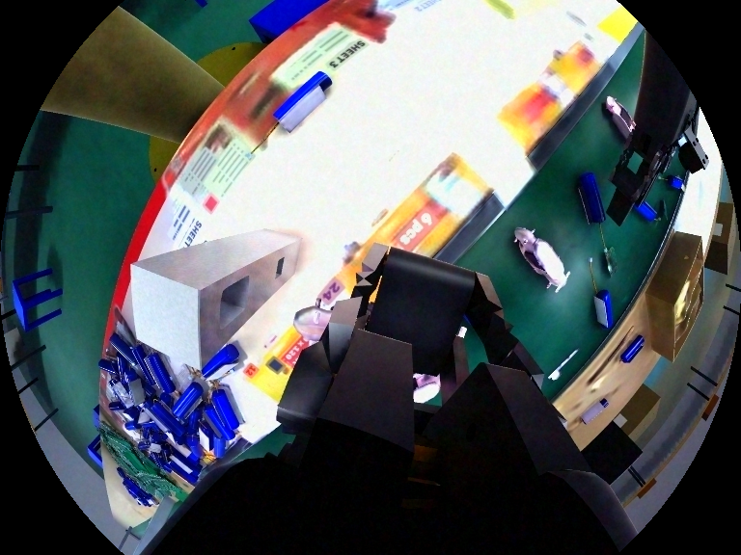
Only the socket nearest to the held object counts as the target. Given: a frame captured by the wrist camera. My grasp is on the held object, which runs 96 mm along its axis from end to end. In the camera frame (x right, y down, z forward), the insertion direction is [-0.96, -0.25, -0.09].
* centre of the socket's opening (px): (235, 300)
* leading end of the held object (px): (294, 318)
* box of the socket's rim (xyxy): [219, 273, 250, 333]
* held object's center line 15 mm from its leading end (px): (323, 324)
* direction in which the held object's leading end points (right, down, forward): [-0.95, -0.21, -0.21]
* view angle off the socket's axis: 67°
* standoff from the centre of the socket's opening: 30.9 mm
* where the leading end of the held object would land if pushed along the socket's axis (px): (239, 302)

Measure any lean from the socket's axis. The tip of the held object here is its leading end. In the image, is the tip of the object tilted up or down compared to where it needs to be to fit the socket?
down

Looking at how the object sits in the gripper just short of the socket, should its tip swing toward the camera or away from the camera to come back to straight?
Its tip should swing 7° away from the camera.

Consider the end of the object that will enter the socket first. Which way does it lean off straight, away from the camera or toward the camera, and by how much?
Toward the camera, 7°

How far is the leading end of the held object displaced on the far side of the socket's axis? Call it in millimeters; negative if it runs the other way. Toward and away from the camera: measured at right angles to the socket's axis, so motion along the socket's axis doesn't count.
6.3
